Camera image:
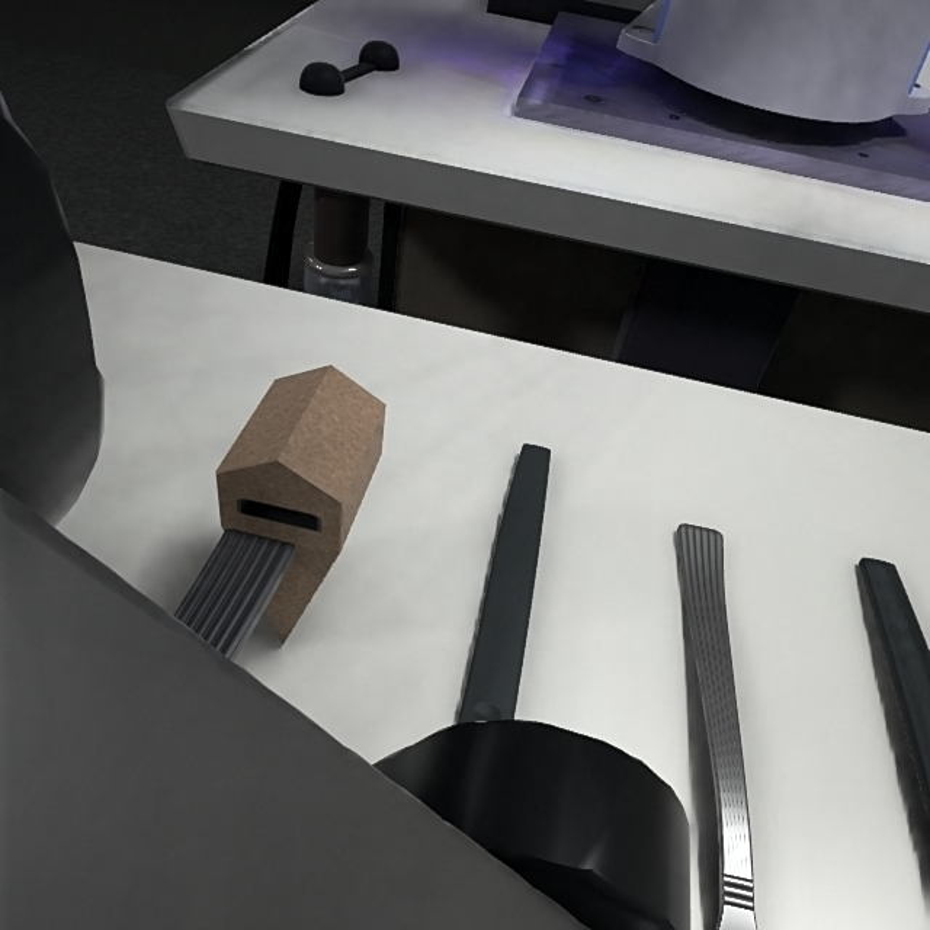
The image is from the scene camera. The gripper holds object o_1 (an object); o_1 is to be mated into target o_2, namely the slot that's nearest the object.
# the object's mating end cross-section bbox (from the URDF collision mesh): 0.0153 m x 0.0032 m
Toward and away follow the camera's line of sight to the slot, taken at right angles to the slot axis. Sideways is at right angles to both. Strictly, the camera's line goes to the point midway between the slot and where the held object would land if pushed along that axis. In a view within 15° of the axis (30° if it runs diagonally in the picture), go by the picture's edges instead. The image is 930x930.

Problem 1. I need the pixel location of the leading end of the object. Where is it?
[263, 536]
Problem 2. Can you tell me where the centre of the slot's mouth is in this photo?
[279, 514]
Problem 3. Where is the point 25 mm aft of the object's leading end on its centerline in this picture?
[206, 628]
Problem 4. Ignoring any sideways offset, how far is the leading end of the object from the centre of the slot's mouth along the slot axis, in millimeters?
3.9 mm
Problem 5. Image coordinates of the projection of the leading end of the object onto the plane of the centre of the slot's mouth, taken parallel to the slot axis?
[269, 523]
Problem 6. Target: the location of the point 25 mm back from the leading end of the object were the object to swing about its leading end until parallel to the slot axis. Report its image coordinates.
[212, 632]
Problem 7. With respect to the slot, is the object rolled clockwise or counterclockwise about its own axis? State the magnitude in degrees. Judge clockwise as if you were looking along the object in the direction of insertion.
counterclockwise, 2°
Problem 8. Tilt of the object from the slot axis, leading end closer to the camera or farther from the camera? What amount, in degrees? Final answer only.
farther, 1°
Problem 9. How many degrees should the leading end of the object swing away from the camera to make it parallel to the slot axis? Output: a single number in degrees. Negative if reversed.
-1
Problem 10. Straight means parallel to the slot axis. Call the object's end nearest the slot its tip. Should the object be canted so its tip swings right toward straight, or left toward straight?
Left
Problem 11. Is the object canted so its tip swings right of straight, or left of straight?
Right
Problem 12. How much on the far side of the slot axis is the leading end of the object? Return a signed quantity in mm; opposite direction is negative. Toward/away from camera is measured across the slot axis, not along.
4.0
